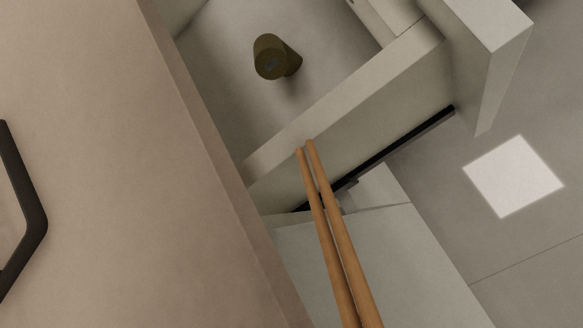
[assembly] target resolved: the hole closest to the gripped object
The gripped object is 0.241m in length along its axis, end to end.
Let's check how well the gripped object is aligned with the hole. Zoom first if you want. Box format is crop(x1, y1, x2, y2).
crop(190, 20, 370, 200)
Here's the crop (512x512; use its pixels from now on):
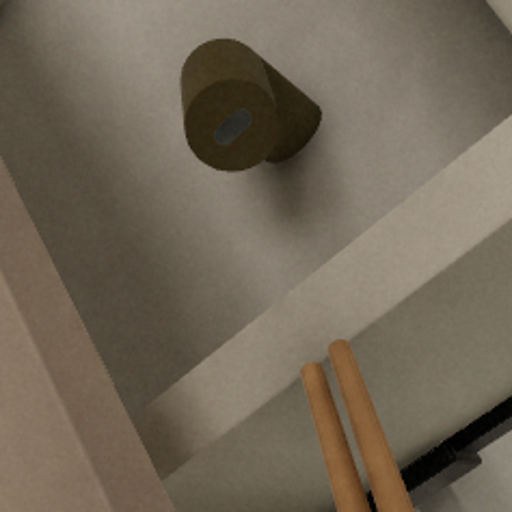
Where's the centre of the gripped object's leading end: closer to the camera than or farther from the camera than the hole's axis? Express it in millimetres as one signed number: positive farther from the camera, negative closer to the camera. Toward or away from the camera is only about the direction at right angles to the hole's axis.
-2.1
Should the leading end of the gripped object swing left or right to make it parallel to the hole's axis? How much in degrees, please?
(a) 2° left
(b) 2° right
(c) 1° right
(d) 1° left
b
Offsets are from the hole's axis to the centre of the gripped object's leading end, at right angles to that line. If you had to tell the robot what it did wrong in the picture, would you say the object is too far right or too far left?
I'd say it's too far right.
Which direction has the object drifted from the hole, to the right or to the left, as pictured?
It has drifted to the right.
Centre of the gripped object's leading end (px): (324, 357)
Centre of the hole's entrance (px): (232, 127)
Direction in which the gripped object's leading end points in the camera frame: [-0.15, -0.61, 0.78]
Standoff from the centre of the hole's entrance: 137.0 mm
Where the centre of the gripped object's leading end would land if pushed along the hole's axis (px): (258, 114)
